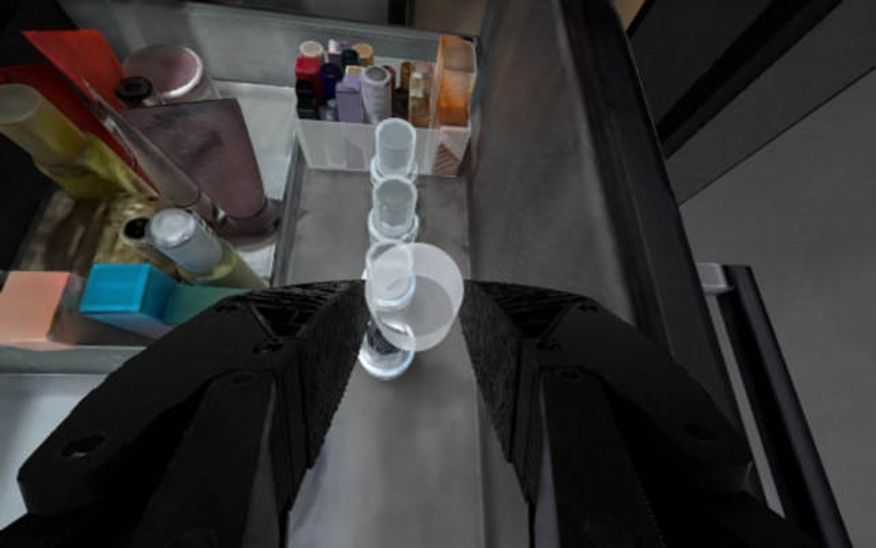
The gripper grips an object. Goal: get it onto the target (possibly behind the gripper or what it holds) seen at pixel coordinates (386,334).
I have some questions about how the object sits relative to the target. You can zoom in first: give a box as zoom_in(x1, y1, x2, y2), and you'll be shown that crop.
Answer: zoom_in(340, 240, 490, 390)
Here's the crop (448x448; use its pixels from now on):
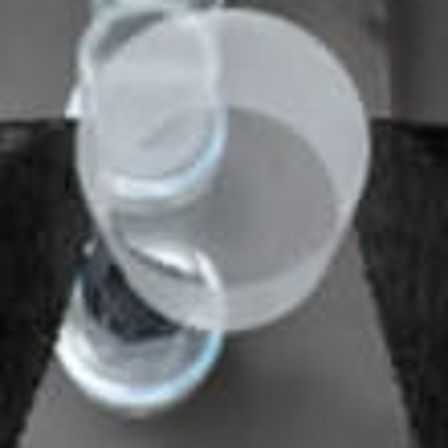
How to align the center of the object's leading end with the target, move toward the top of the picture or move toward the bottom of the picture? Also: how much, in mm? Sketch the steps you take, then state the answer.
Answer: Leading end at (224, 215), target at (141, 280)
Gap along the axis ≈ 75.0 mm
Pushed straight on, it lands at (194, 313)
Its miss has a component of 31.2 px toward the bottom of the picture
Scale that way ≈ 4.92 px/mm
Offset = 31.2 / 4.92 = 6.3 mm
So: 6.3 mm up
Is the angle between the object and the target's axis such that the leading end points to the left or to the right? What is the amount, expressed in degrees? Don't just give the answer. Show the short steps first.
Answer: Leading end at (224, 215)
30 mm back along its center line: (224, 150)
If it were straight, that would be at (247, 143)
The difference has a component of 22.9 px to the left
At about 9.08 px/mm, that's 22.9 / 9.08 = 2.5 mm
Its tail end leans asin(2.5 / 30) = 5° that way, so its leading end points to the right
So: 5° right
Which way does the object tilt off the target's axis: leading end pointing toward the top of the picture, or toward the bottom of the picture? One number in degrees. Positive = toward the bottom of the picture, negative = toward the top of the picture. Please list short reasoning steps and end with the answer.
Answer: Leading end at (224, 215)
30 mm back along its center line: (224, 150)
If it were straight, that would be at (247, 143)
The difference has a component of 7.7 px toward the bottom of the picture
At about 8.6 px/mm, that's 7.7 / 8.6 = 0.9 mm
Its tail end leans asin(0.9 / 30) = 2° that way, so its leading end points toward the top of the picture
So: -2
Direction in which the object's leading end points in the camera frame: [-0.06, 0.34, 0.94]
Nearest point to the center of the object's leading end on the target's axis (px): (145, 167)
